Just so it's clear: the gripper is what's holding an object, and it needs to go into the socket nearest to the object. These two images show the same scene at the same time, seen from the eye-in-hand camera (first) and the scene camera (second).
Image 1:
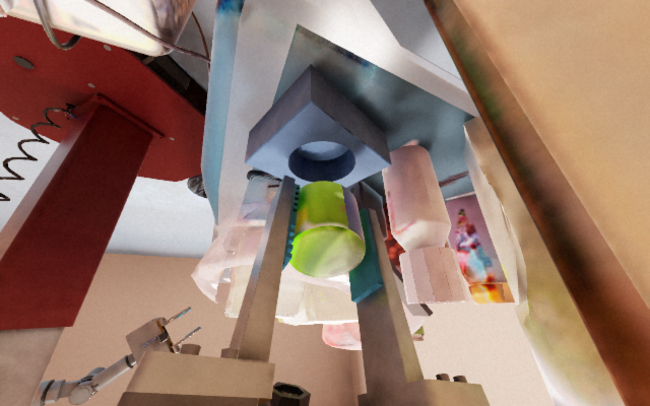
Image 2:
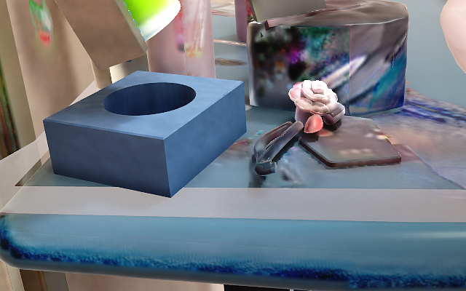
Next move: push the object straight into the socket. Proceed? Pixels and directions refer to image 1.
Not yet. Swing the object's tail end 2 degrees left and 27 degrees away from the camera, pivoting on its leading end. Then guide it straight in.
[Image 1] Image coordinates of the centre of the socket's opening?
[321, 164]
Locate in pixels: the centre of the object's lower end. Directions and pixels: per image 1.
[322, 210]
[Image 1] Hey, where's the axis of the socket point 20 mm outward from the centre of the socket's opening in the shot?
[322, 191]
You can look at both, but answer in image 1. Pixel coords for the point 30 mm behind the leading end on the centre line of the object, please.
[326, 248]
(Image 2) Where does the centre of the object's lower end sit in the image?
[142, 30]
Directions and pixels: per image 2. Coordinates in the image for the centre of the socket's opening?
[149, 97]
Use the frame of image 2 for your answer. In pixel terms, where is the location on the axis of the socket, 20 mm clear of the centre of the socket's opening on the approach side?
[143, 56]
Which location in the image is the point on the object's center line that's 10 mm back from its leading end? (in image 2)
[129, 11]
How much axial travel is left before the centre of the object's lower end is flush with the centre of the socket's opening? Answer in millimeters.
31.9 mm
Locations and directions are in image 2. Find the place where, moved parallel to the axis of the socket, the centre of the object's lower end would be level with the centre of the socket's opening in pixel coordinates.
[151, 97]
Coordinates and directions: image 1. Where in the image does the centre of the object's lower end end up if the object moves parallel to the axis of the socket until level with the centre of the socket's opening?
[321, 165]
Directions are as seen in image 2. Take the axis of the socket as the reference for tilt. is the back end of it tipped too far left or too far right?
left
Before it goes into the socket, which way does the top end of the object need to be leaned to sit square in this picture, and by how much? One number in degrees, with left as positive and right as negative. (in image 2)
-27°
